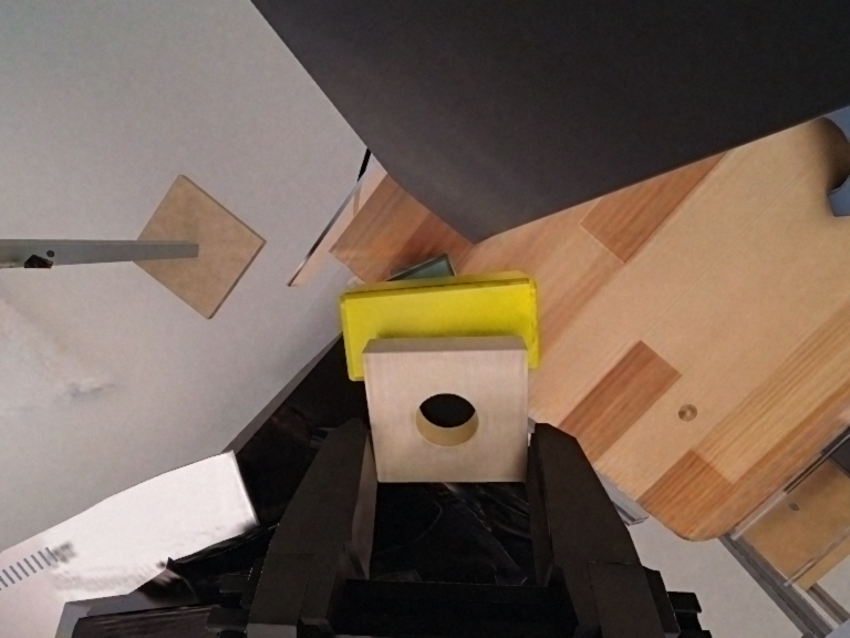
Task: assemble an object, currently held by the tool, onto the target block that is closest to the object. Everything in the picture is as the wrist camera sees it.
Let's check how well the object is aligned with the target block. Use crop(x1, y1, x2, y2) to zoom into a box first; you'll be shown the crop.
crop(280, 250, 640, 610)
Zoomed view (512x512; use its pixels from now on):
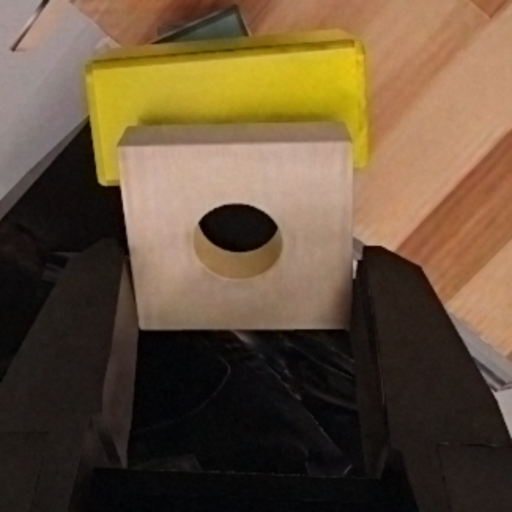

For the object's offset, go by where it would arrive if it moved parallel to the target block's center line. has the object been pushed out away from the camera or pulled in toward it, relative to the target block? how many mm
pushed out away from the camera, 20 mm

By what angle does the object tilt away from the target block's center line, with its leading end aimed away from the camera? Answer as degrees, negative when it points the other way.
-9

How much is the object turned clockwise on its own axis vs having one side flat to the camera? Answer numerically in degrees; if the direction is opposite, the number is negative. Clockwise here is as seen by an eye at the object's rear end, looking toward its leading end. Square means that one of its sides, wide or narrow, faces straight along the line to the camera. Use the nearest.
-5

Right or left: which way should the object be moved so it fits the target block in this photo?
left

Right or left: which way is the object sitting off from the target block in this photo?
right

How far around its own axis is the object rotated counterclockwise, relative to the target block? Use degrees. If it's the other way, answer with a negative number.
-2

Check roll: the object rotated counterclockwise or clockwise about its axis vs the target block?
clockwise

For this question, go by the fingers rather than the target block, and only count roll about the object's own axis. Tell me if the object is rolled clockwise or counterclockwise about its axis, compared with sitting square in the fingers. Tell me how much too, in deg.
counterclockwise, 1°

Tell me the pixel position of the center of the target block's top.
[226, 115]

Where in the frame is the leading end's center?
[239, 214]

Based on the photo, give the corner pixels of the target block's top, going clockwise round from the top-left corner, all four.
[81, 62], [364, 37], [371, 169], [97, 188]

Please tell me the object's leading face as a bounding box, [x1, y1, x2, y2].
[125, 117, 347, 299]

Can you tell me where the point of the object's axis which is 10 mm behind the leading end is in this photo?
[238, 241]

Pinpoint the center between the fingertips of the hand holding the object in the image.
[242, 278]

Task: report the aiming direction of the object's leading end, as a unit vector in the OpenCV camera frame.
[0.07, -0.34, 0.94]

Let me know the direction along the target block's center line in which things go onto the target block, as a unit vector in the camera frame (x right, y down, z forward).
[0.06, -0.18, 0.98]

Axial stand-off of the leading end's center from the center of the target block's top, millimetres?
Can't tell exactly from nearly end-on: roughly 0 to 8 mm. A look from the side would help.

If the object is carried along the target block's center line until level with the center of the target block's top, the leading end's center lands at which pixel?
[240, 204]

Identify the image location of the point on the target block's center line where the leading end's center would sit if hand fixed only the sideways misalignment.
[225, 122]
